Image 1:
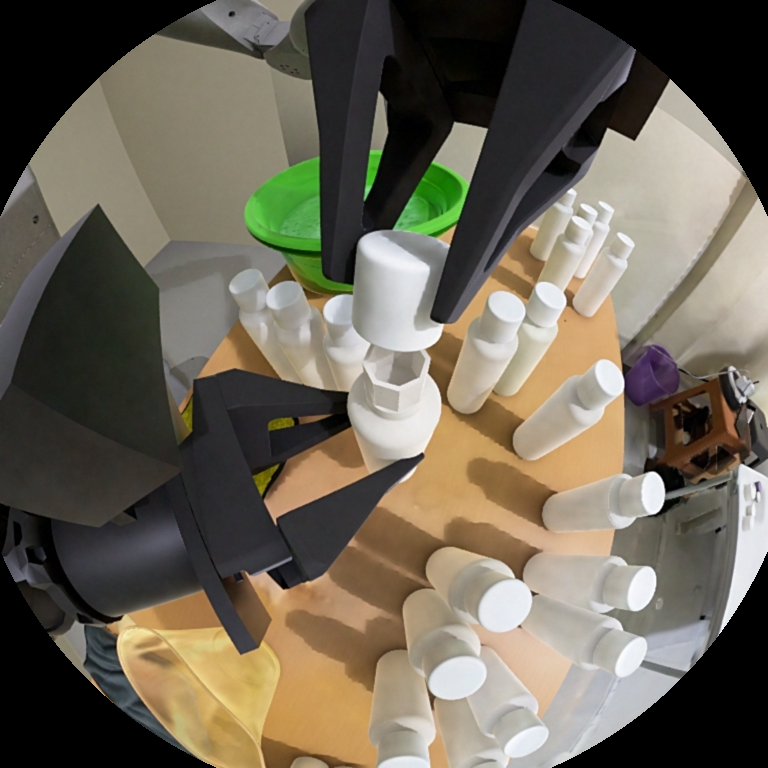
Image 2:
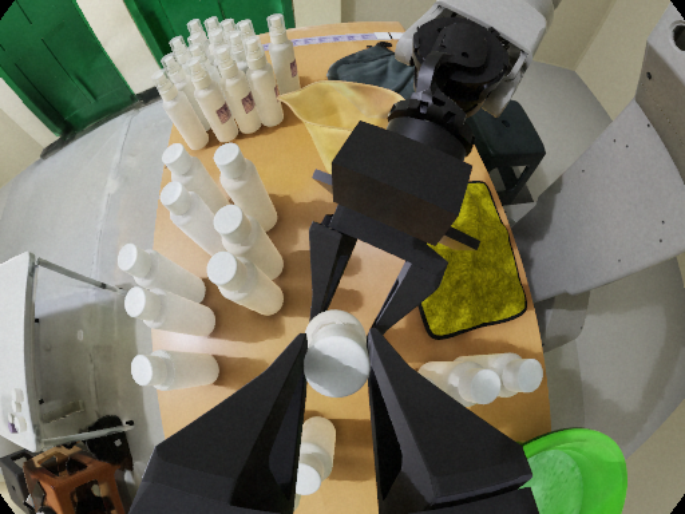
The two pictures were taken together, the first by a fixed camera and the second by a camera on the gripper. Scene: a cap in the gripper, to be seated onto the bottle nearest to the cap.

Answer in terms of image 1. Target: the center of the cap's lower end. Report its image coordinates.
[396, 322]

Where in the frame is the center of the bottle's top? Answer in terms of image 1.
[396, 360]

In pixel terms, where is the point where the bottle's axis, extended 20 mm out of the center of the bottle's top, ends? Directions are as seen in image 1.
[397, 314]

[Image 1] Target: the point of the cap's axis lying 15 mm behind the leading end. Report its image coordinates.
[405, 274]

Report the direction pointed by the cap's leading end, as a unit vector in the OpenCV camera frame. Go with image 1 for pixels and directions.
[-0.12, 0.67, 0.74]

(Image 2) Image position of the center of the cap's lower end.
[338, 351]

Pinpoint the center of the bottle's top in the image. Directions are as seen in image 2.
[331, 339]

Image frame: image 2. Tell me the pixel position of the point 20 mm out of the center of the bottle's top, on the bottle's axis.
[329, 337]

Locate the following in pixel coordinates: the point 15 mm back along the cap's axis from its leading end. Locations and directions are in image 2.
[337, 362]

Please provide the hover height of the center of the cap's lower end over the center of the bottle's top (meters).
0.0094

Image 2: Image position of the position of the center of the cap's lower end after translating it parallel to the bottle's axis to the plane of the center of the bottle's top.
[338, 350]

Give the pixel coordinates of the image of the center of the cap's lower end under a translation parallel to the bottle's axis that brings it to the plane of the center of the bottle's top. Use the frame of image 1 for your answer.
[396, 342]

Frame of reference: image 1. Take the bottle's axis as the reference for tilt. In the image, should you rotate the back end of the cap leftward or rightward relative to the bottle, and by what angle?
Leftward, 7°

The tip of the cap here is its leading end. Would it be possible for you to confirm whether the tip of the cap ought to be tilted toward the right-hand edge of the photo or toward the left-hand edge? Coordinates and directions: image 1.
It ought to be tilted toward the right-hand edge.

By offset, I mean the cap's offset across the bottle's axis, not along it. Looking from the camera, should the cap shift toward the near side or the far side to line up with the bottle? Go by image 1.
Near side

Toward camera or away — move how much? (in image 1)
6.5 mm toward the camera.

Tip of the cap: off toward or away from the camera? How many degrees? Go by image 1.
Toward, 15°

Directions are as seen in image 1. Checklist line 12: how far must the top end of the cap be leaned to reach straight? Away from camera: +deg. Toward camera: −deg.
-15°
